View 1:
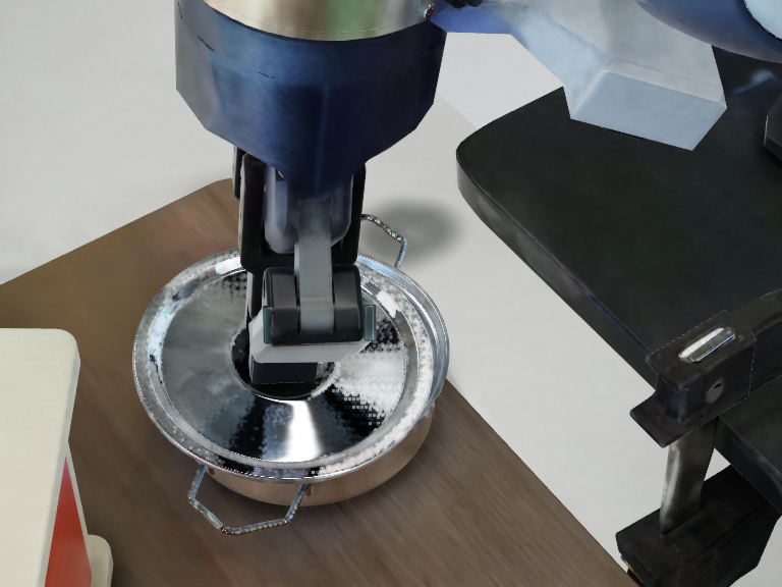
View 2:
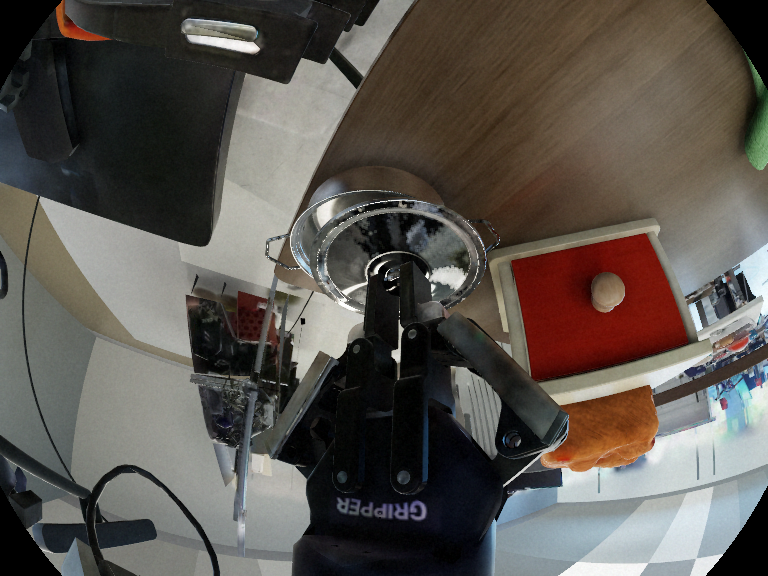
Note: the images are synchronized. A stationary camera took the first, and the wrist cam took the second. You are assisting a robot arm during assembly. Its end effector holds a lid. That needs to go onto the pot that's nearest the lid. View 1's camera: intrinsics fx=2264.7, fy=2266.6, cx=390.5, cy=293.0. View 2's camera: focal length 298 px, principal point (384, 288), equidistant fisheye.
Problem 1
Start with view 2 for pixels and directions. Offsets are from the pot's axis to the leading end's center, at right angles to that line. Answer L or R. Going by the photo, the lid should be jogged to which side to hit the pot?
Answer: L

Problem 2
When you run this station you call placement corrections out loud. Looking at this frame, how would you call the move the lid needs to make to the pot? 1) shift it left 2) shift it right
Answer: 1

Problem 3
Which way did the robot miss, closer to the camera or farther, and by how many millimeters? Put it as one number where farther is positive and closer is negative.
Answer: -1.3 mm

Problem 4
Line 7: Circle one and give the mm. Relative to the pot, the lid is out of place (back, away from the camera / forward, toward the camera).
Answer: Forward, toward the camera, 1.3 mm

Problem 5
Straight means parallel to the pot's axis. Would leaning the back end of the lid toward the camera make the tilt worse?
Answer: Yes
